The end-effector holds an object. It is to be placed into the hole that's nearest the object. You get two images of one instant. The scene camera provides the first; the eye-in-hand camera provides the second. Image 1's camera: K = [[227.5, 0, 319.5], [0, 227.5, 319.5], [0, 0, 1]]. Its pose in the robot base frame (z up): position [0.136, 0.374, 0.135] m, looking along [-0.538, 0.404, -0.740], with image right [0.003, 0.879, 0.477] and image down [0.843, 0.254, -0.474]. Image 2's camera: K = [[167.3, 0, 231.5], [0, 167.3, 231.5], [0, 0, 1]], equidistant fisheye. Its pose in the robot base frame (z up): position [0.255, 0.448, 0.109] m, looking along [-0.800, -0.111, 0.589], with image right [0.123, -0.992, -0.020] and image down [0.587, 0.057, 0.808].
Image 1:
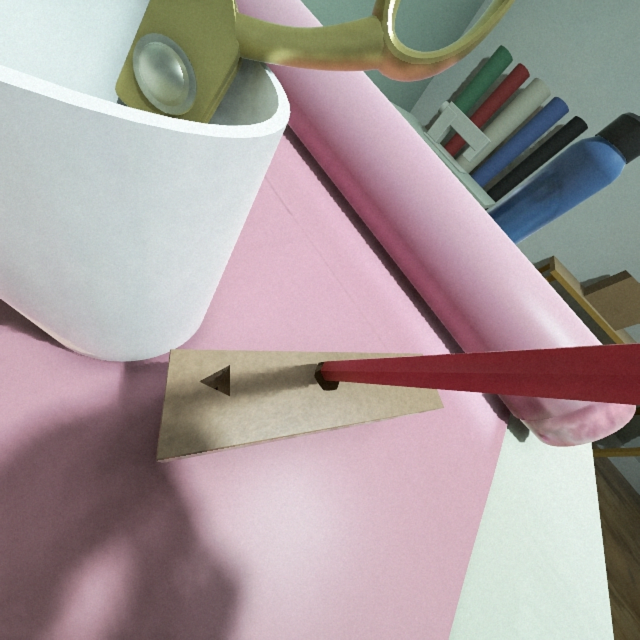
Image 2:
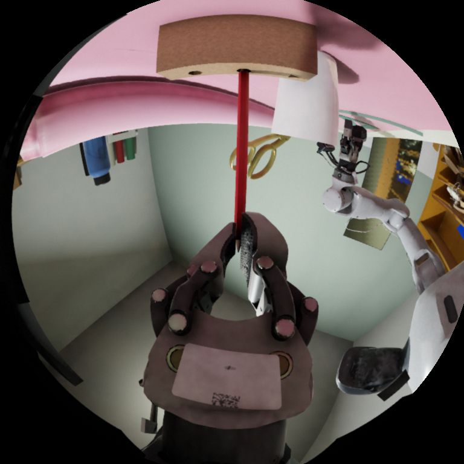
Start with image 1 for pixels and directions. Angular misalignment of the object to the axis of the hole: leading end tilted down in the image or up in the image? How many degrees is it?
Up, 16.0°
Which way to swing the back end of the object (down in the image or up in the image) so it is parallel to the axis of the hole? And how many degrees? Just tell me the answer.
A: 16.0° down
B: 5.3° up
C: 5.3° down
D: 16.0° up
D
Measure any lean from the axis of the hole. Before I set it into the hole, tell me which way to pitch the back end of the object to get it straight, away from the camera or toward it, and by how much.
Away from the camera by 7.9°
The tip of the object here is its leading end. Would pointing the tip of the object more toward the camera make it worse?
No
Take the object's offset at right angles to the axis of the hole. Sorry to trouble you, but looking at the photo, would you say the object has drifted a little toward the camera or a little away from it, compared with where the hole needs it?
away
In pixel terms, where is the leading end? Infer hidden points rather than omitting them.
(329, 370)
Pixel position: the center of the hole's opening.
(327, 375)
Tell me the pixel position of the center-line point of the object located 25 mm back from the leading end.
(371, 371)
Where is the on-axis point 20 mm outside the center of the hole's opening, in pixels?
(356, 358)
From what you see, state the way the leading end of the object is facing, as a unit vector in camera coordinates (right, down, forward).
[-0.50, 0.18, 0.85]
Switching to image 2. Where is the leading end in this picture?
(243, 73)
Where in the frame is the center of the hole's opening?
(244, 70)
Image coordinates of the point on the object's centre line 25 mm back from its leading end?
(243, 96)
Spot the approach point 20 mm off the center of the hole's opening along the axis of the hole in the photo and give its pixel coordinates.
(243, 91)
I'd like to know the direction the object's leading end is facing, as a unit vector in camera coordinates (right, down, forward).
[0.03, -0.95, -0.31]
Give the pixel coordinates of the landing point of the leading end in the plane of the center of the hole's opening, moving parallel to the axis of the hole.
(243, 71)
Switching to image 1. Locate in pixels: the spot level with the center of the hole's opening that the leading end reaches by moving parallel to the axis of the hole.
(327, 372)
